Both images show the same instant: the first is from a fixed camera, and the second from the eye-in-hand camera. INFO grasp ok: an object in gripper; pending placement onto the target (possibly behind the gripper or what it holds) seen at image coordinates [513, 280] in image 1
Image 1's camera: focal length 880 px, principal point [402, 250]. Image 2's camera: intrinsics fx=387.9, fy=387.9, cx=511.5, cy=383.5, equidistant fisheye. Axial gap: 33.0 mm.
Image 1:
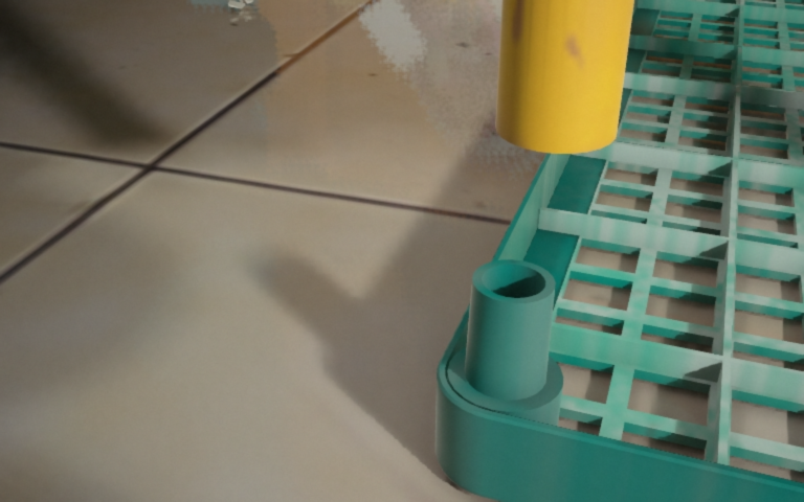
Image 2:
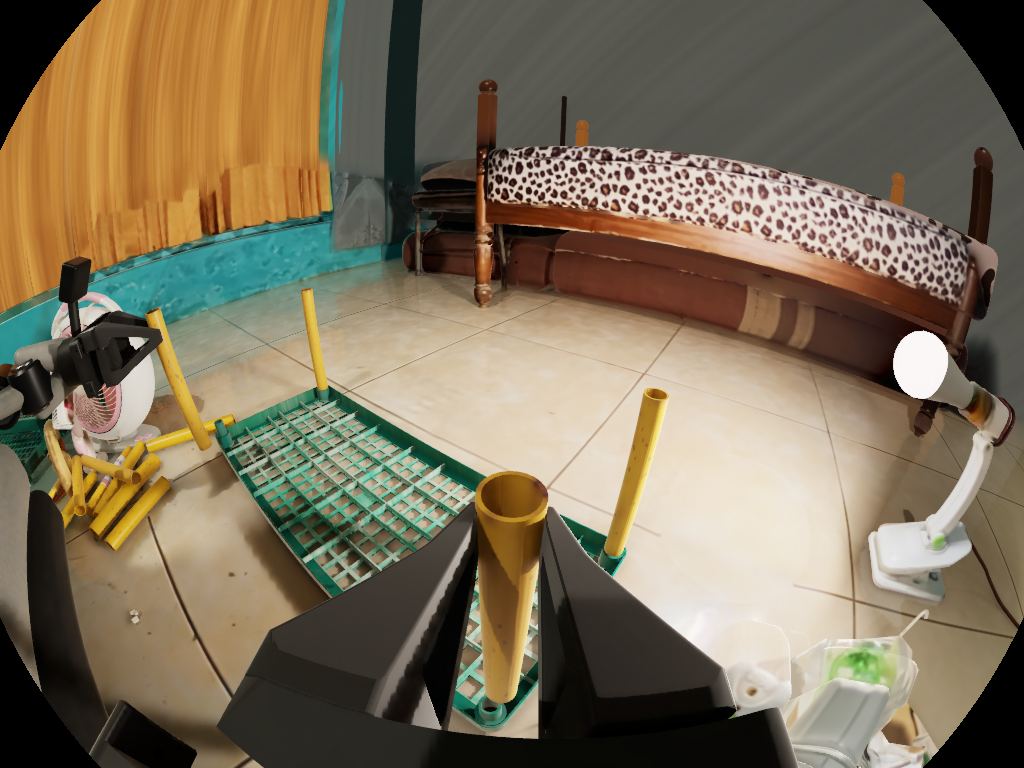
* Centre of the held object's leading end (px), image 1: [555, 129]
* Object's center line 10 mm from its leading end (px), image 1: [561, 69]
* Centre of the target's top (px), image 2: [490, 704]
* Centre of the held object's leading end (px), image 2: [500, 689]
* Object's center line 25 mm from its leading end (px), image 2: [501, 677]
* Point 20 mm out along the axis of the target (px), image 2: [489, 696]
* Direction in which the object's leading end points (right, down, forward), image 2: [-0.04, 0.88, 0.48]
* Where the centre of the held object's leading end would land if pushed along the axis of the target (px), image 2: [500, 702]
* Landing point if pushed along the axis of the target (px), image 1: [537, 298]

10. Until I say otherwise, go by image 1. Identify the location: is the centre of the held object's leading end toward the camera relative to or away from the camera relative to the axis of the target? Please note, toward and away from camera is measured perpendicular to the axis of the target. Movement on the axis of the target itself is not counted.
Toward

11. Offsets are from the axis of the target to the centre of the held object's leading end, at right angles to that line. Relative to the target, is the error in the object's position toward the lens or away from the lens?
Toward the lens

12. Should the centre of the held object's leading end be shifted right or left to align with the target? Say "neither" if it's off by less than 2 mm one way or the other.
Left

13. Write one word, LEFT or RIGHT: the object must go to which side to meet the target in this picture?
LEFT

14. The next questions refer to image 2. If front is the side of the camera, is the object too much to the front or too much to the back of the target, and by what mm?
Too much to the back, 1.4 mm.
